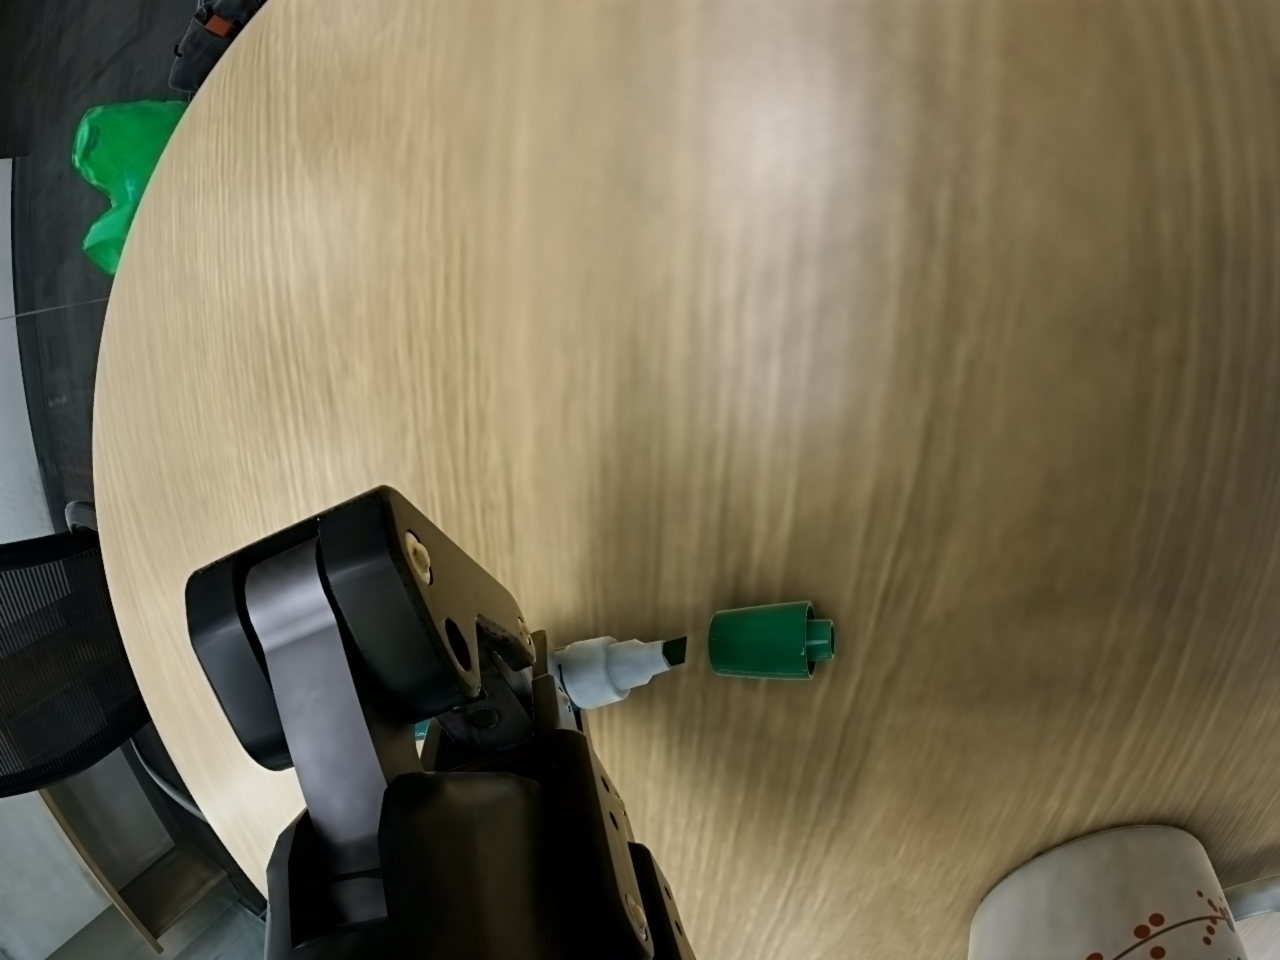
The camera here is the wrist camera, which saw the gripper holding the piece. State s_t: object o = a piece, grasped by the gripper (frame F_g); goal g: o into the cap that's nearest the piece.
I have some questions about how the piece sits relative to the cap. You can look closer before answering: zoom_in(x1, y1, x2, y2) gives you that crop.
zoom_in(560, 570, 730, 740)
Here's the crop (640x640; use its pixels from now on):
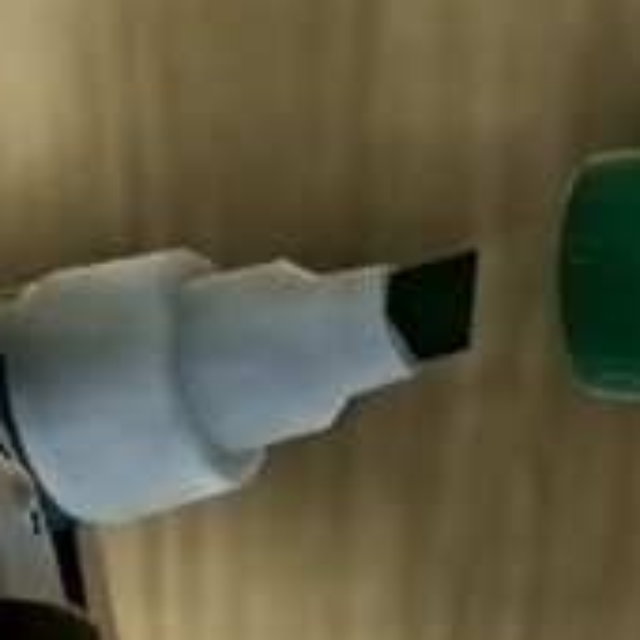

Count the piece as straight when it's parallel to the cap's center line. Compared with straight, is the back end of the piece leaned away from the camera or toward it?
Toward the camera

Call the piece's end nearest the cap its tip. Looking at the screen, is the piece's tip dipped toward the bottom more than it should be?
No

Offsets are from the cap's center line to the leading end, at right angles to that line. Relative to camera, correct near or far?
Far
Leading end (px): (485, 283)
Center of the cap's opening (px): (593, 275)
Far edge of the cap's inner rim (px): (623, 275)
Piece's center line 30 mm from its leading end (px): (63, 391)
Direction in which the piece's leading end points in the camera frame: [0.91, -0.32, -0.27]
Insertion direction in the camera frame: [0.91, -0.10, -0.40]
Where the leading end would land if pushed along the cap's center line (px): (552, 283)
